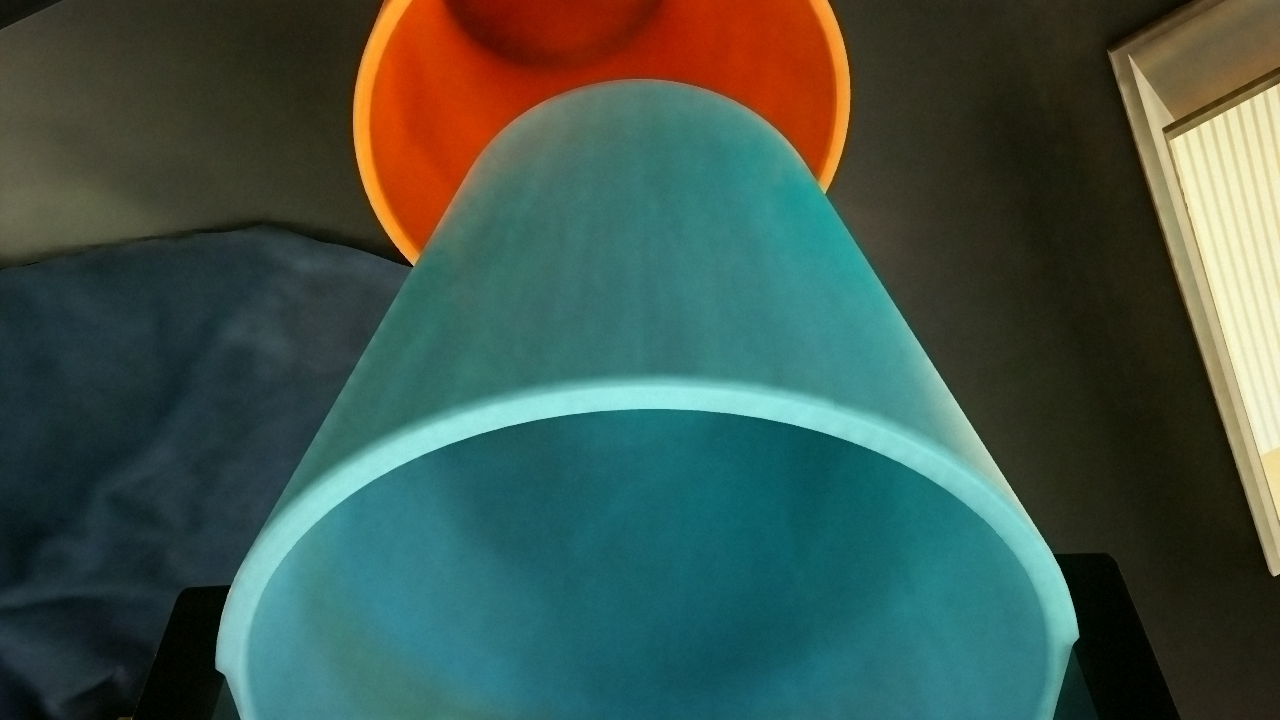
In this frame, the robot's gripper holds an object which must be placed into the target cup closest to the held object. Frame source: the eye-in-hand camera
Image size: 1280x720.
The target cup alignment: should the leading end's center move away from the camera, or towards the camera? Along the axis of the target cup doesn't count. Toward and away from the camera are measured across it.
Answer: towards
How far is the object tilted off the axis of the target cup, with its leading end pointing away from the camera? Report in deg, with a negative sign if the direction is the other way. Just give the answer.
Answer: +5
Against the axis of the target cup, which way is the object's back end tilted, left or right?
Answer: left
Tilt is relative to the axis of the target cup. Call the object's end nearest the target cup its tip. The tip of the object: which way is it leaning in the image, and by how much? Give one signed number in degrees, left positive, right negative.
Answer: -8°
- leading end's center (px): x=639, y=250
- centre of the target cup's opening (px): x=609, y=137
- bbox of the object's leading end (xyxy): [453, 74, 825, 396]
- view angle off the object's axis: 31°
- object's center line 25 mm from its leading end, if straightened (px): x=669, y=355
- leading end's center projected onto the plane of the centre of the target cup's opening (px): x=618, y=179
